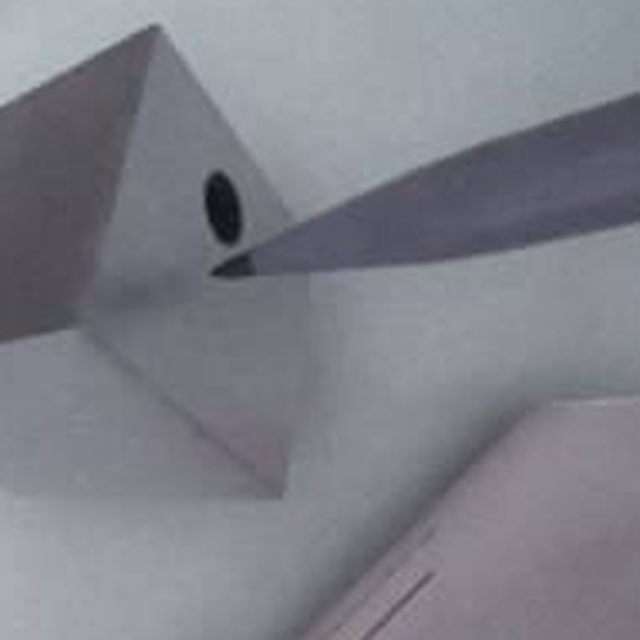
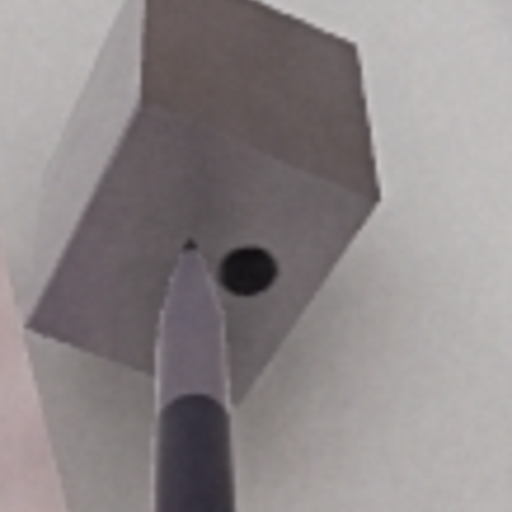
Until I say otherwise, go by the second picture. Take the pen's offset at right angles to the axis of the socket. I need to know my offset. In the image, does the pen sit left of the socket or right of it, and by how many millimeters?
Left of it, 7.5 mm

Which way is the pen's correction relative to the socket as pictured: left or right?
Right

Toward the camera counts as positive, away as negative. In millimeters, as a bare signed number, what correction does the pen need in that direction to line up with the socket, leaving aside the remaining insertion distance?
-6.2

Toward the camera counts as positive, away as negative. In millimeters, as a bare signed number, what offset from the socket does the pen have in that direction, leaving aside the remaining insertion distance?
6.2

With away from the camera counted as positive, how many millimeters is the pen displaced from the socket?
-6.2 mm

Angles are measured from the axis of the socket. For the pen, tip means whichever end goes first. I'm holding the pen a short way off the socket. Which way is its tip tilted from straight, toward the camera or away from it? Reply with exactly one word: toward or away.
away

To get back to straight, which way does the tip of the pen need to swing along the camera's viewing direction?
Toward the camera

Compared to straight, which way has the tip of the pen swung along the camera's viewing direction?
Away from the camera
